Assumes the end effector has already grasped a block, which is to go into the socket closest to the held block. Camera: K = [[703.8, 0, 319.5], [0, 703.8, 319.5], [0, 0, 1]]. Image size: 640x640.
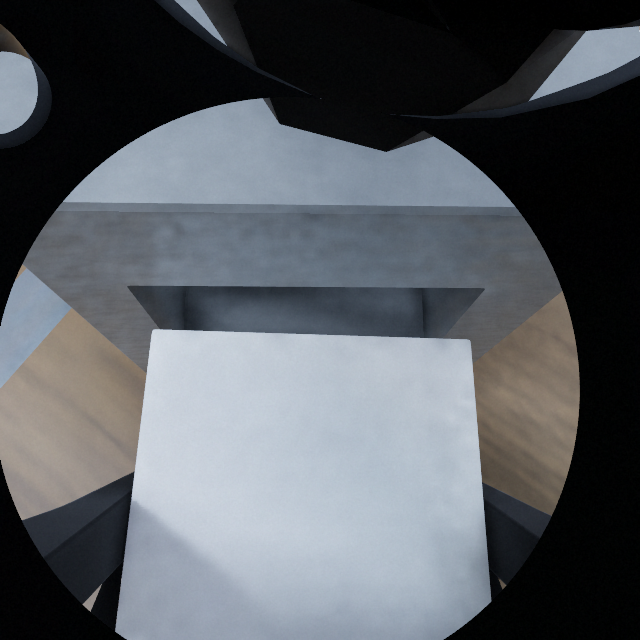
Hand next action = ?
Tilt the block's back end 9° to the far side, pivoting on its leading end. Move the block 5.2 mm to the near side. Then guide it straight in.

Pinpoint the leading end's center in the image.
(307, 381)

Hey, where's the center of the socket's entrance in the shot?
(305, 329)

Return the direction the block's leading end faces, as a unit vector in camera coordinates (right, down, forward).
[0.01, -0.91, 0.41]

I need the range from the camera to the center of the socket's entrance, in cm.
13.7 cm

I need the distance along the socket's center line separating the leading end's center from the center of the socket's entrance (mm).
9.5 mm

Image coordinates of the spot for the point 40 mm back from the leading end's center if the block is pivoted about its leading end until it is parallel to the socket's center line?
(307, 596)

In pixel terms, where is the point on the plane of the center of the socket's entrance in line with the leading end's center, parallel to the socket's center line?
(308, 335)

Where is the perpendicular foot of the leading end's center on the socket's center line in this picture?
(305, 377)

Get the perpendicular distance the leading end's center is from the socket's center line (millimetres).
5.2 mm
